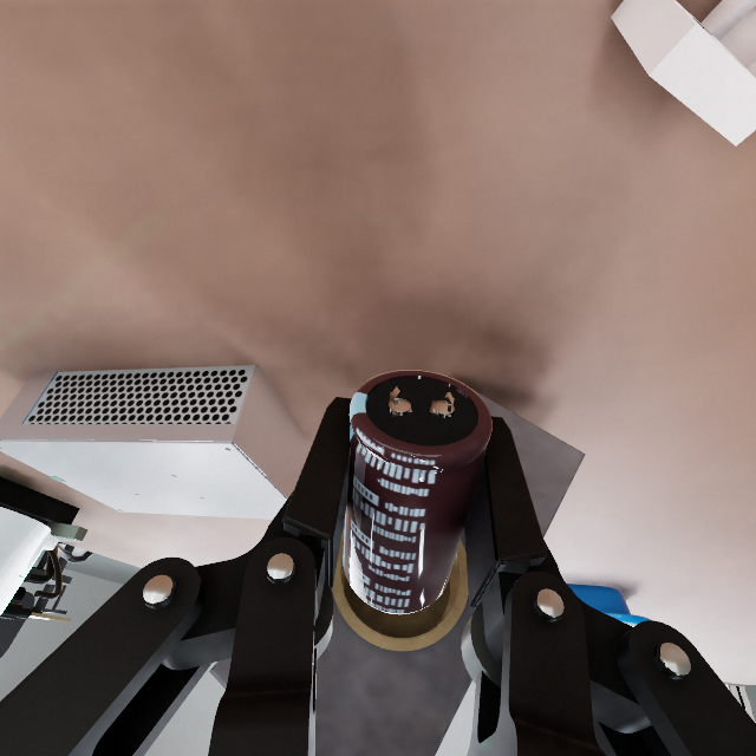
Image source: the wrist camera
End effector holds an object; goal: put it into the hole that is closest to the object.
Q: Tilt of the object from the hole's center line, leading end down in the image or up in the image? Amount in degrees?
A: down, 20.7 deg
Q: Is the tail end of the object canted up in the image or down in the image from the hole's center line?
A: up
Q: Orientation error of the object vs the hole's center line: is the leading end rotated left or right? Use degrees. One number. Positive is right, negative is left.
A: -3.4
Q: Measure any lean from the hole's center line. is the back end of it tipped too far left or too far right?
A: right
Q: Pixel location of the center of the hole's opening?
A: (400, 568)
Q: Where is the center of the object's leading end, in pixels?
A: (395, 562)
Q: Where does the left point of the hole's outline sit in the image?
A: (340, 568)
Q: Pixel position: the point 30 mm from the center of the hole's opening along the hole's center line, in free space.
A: (406, 544)
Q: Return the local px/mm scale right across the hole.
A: 3.1
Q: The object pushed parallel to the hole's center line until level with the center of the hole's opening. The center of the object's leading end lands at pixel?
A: (394, 568)
